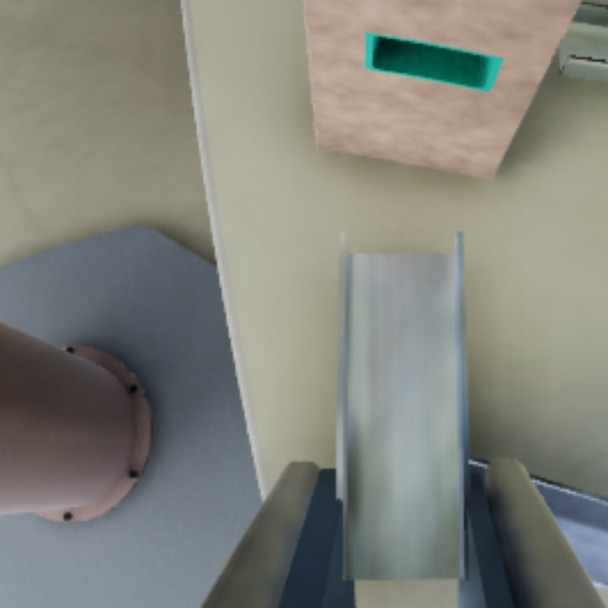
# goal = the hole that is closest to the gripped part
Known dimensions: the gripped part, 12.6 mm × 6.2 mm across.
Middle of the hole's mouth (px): (431, 62)
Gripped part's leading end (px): (401, 243)
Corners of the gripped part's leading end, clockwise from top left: (339, 232), (463, 231), (458, 255), (344, 256)
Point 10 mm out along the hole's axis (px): (416, 133)
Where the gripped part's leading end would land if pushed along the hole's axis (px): (437, 62)
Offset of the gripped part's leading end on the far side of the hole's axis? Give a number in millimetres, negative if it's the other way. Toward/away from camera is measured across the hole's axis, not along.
-0.3
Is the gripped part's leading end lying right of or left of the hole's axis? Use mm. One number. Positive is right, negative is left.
+0.7
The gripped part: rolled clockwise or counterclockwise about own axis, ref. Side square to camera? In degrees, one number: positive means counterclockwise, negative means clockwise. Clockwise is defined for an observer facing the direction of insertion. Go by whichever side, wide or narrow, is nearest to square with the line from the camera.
0
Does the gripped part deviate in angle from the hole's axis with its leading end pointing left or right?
Left
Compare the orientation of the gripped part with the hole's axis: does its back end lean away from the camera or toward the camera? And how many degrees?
7° toward
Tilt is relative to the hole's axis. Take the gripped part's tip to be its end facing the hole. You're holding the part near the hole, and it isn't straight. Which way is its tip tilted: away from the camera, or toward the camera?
away
